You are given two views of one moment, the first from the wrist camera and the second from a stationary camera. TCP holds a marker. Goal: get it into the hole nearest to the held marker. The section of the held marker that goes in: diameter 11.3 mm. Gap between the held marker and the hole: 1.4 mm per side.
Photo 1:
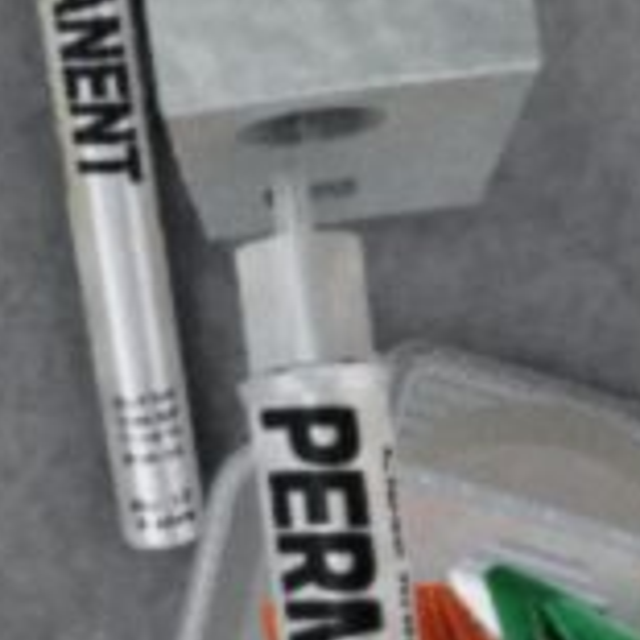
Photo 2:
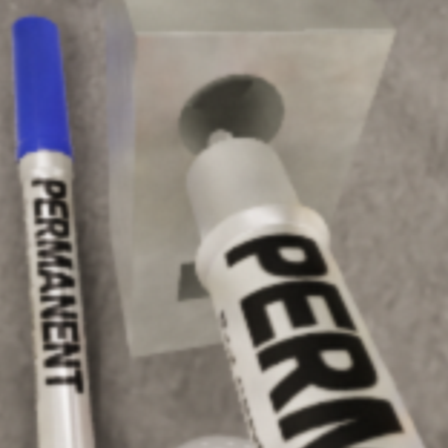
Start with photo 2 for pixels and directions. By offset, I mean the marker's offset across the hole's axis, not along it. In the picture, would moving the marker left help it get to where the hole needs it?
No
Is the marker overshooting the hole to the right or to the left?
left
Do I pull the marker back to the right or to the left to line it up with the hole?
right
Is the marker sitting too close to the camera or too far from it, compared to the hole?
Too close
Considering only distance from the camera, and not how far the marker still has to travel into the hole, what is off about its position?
It is too close to the camera
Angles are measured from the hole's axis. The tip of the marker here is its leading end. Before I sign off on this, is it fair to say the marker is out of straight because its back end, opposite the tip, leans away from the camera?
No
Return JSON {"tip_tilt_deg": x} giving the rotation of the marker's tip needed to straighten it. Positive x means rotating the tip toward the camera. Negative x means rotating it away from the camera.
{"tip_tilt_deg": 3}
